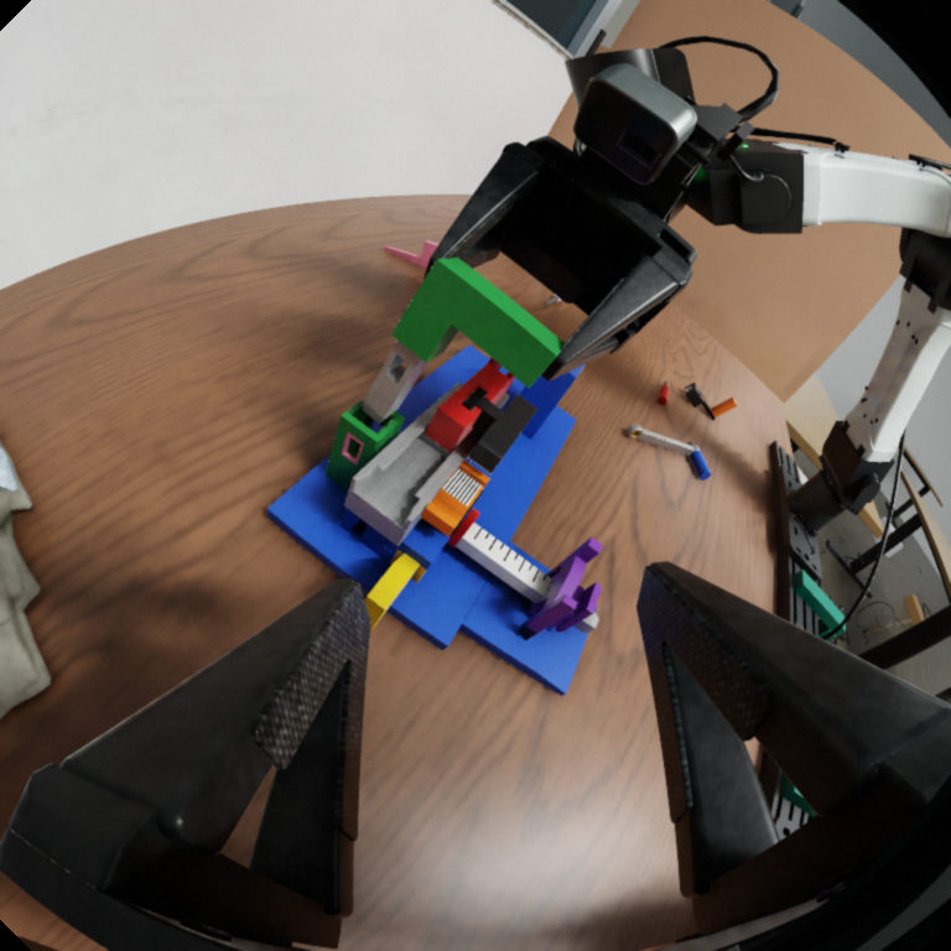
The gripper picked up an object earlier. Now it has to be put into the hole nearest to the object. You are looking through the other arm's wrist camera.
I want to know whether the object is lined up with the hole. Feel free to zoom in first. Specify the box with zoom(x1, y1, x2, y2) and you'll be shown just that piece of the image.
zoom(320, 330, 460, 470)
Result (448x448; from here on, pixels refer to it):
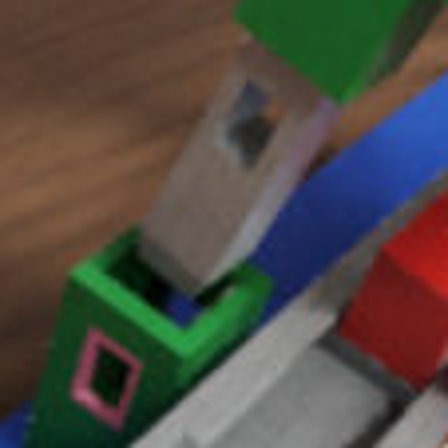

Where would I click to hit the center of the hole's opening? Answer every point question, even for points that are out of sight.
(174, 276)

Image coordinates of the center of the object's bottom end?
(181, 265)

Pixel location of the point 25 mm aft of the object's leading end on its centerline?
(249, 151)

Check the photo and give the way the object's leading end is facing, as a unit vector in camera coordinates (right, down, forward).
[-0.53, 0.58, 0.61]

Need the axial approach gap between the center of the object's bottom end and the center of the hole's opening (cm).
0.56

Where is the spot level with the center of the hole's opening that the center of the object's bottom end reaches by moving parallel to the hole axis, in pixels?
(172, 289)

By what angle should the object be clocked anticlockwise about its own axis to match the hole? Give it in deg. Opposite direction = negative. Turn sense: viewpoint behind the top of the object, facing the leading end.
0

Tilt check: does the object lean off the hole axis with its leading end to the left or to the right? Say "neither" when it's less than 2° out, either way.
Left

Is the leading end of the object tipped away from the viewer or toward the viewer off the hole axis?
Toward

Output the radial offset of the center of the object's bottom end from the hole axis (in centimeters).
0.31

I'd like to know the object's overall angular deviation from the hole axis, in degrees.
9
